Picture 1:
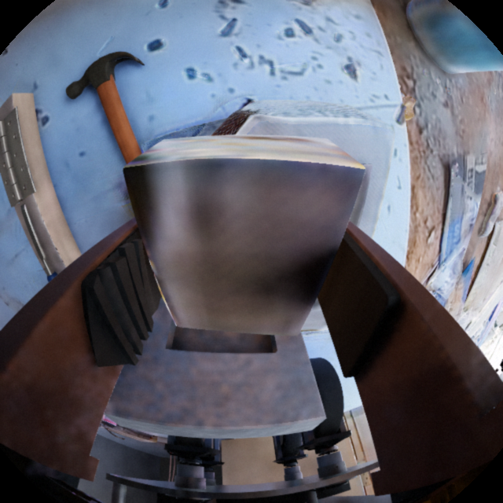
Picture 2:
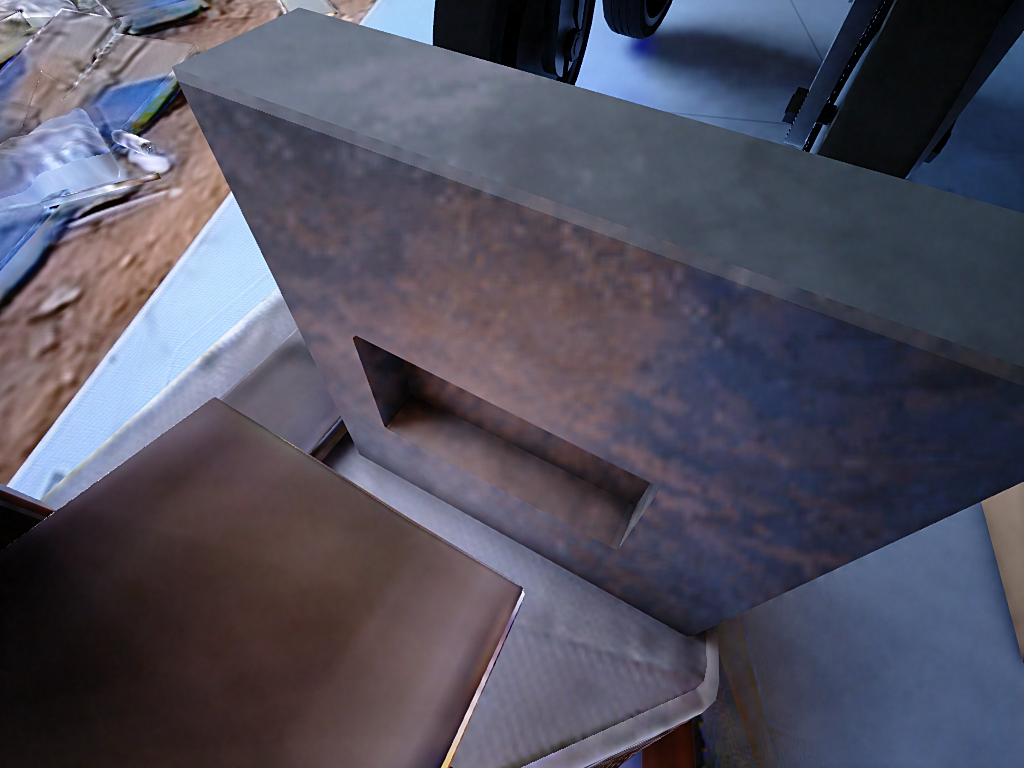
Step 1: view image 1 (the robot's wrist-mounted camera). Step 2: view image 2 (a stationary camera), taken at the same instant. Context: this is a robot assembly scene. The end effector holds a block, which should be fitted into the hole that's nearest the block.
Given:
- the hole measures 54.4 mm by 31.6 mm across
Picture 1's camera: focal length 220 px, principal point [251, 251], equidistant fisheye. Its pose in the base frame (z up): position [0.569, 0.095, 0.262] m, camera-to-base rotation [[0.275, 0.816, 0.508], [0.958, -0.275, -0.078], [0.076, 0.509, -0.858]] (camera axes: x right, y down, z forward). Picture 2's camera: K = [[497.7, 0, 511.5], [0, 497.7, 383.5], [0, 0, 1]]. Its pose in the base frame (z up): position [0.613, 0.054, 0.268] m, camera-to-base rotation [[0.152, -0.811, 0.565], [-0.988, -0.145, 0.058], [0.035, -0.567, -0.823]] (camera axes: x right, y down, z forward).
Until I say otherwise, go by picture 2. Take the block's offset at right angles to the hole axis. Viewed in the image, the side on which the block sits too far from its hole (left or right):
Left

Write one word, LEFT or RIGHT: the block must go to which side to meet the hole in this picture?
RIGHT

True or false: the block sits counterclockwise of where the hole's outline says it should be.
False.

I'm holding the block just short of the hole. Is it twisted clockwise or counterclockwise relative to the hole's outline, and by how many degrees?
Clockwise, 4 degrees.

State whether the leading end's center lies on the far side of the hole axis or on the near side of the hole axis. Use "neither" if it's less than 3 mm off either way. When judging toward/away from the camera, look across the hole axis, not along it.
Near side

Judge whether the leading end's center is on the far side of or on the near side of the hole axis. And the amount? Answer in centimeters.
Near side, 0.46 cm

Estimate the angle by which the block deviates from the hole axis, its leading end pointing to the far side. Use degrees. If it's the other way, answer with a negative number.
11

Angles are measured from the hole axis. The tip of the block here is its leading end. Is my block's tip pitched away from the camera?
Yes.

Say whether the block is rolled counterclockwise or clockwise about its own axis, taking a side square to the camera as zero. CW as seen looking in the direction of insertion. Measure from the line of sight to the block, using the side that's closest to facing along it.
Counterclockwise
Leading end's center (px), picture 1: [239, 308]
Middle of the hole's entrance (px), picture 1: [221, 329]
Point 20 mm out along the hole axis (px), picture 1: [220, 301]
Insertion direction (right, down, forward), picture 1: [-0.07, 0.86, 0.50]
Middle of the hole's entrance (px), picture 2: [493, 449]
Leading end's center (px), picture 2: [365, 522]
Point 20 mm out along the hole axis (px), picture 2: [429, 548]
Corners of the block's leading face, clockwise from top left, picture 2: [212, 390], [532, 572], [496, 636], [251, 489]
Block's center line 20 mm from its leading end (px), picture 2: [259, 655]
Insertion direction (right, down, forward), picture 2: [0.48, -0.71, 0.51]
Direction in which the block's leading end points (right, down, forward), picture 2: [0.43, -0.61, 0.66]
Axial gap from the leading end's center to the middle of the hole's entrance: 2.29 cm
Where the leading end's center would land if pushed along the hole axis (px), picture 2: [450, 406]
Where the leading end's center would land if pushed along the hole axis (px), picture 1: [238, 340]
